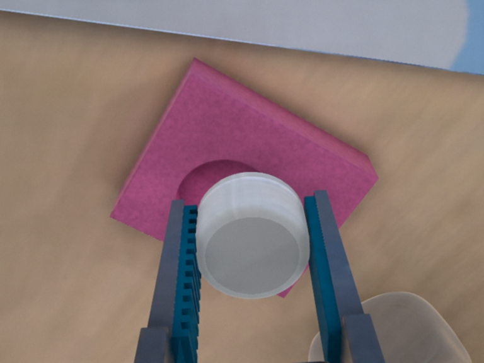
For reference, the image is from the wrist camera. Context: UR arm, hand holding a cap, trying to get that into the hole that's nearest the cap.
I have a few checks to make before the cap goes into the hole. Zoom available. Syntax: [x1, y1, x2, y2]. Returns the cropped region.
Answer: [100, 40, 370, 310]
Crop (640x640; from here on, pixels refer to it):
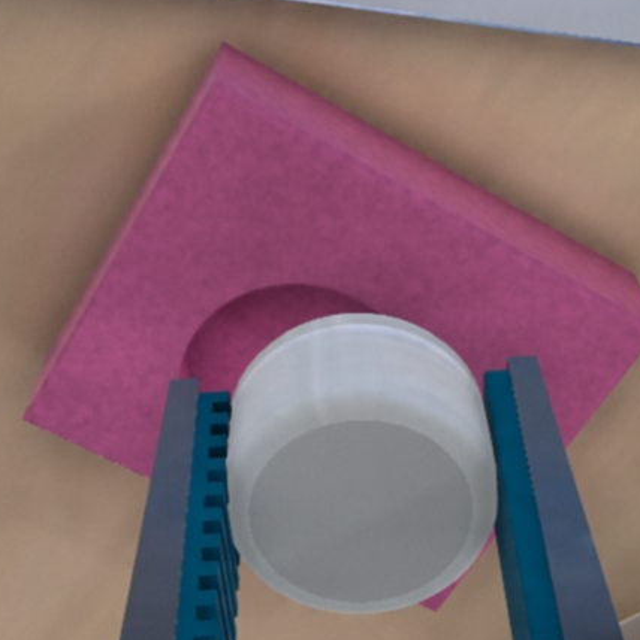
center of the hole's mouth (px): [295, 388]
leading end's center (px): [356, 415]
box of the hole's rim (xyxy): [178, 283, 412, 485]
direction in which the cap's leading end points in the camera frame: [-0.01, -0.48, 0.88]
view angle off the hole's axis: 30.3°
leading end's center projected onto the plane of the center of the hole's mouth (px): [351, 330]
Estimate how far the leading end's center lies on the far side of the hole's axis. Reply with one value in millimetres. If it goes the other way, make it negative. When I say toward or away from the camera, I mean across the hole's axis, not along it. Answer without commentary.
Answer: -9.9
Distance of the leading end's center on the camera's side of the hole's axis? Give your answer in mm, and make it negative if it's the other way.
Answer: 9.9
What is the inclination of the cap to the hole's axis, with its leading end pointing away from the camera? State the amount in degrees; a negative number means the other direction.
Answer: -0.6
